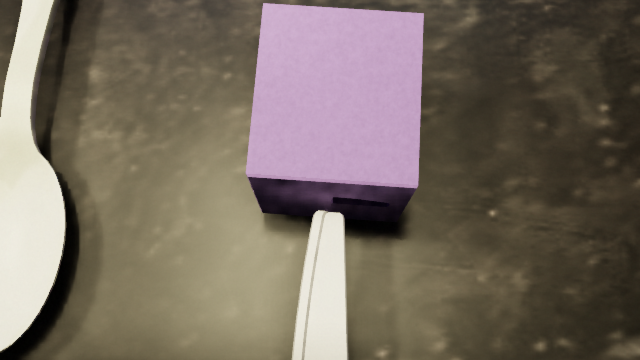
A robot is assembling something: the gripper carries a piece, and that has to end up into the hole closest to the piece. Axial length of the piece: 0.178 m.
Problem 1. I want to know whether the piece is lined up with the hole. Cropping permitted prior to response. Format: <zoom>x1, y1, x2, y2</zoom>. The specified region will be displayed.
<zoom>210, 140, 430, 360</zoom>
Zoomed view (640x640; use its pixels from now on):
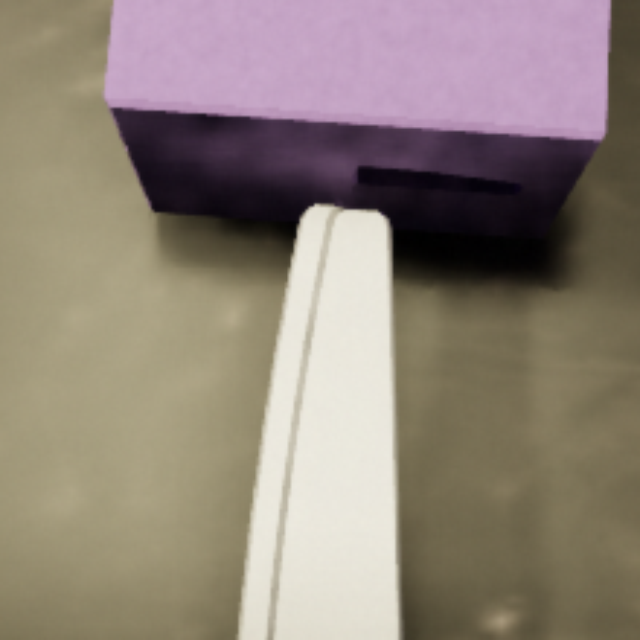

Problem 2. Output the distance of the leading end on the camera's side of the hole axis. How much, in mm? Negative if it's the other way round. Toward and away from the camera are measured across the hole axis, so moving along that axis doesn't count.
-1.3

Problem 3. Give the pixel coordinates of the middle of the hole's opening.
[437, 180]

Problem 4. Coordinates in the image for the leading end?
[346, 211]

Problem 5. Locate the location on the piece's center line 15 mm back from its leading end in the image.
[332, 402]

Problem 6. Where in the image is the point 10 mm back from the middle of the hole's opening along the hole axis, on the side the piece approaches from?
[430, 307]

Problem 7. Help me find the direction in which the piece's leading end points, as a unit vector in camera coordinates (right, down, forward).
[0.07, -0.96, 0.26]

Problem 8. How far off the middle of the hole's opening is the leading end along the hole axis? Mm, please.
2.6 mm

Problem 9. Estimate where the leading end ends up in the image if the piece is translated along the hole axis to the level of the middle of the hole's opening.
[348, 179]
